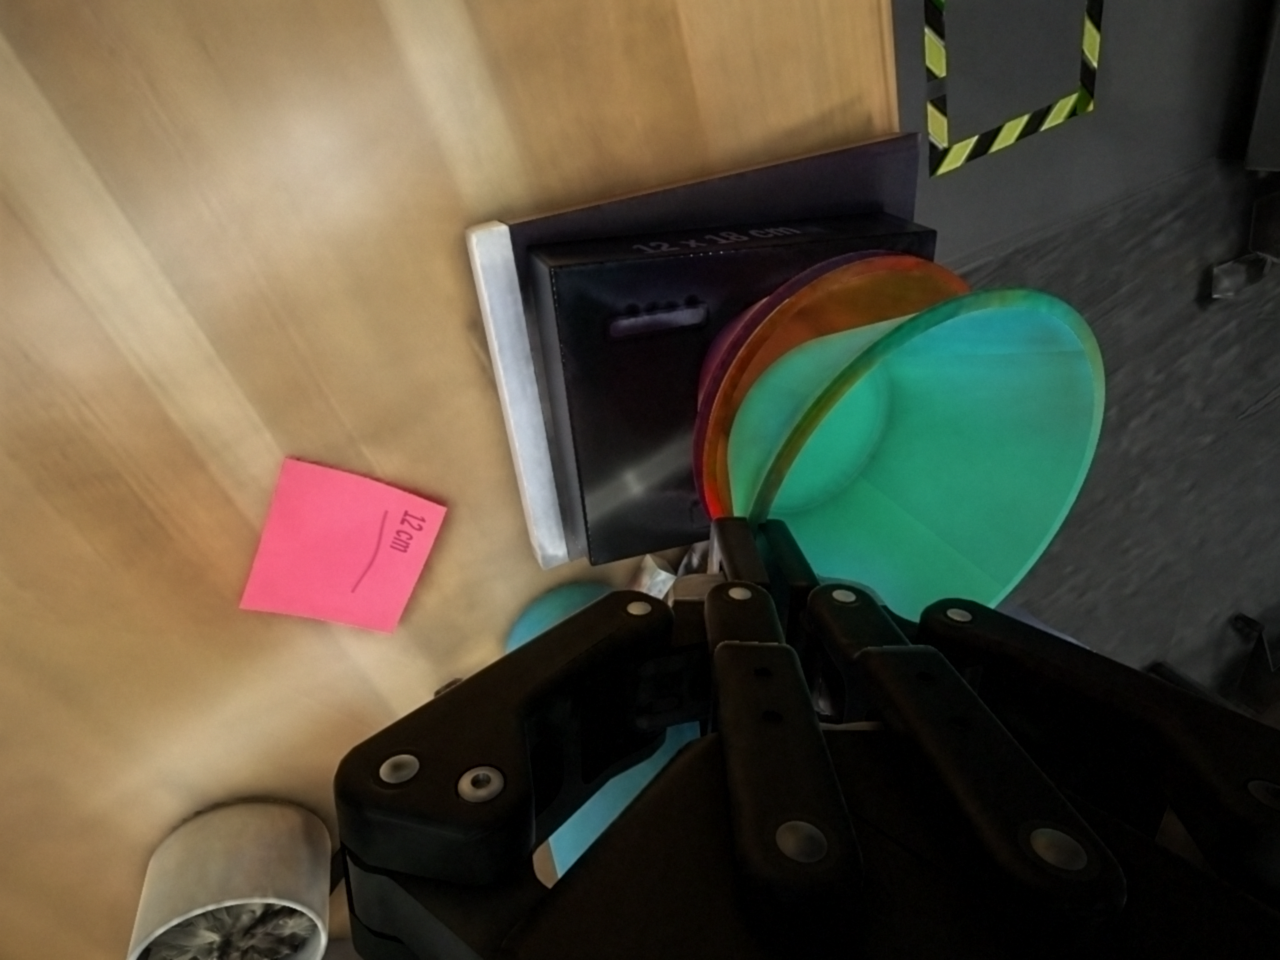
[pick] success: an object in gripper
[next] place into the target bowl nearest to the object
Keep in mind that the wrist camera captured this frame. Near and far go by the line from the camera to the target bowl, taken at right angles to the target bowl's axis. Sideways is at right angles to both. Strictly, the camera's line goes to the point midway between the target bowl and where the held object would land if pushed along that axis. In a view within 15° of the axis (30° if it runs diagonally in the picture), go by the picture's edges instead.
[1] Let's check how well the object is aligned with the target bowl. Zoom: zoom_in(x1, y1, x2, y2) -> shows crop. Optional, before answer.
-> zoom_in(450, 0, 1110, 660)
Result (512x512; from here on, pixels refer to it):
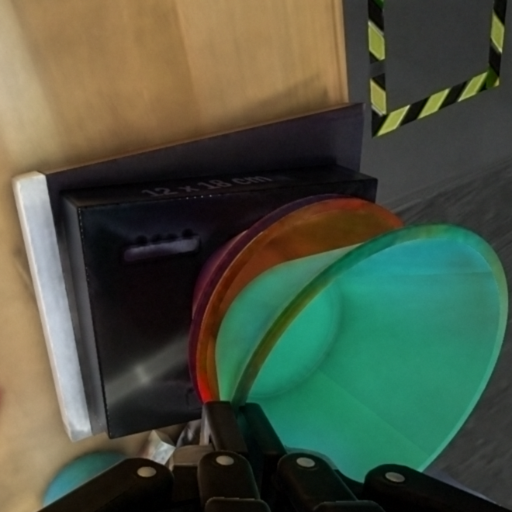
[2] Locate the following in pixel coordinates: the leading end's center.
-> (278, 331)
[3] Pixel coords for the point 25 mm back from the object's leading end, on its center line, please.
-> (316, 358)
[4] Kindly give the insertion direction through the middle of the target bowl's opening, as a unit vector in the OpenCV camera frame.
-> [-0.36, -0.44, 0.82]
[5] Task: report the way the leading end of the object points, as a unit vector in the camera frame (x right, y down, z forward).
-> [-0.41, -0.47, 0.78]
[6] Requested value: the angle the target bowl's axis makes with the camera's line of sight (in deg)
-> 46
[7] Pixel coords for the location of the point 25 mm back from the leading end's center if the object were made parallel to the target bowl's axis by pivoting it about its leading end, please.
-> (314, 355)
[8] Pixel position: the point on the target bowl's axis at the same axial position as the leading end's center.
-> (322, 340)
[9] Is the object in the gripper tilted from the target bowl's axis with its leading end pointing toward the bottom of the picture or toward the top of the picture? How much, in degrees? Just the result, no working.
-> 1° up
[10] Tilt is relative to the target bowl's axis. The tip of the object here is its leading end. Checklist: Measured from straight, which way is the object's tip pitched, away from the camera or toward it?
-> The tip is pitched 4° toward the camera.
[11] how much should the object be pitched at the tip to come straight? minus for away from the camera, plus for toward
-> -4°
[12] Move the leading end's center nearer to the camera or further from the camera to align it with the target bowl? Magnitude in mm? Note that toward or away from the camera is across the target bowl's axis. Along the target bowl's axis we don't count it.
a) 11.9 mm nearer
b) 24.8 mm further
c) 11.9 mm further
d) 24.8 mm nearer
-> b
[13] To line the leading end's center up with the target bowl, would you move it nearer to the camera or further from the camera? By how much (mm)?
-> 24.8 mm further
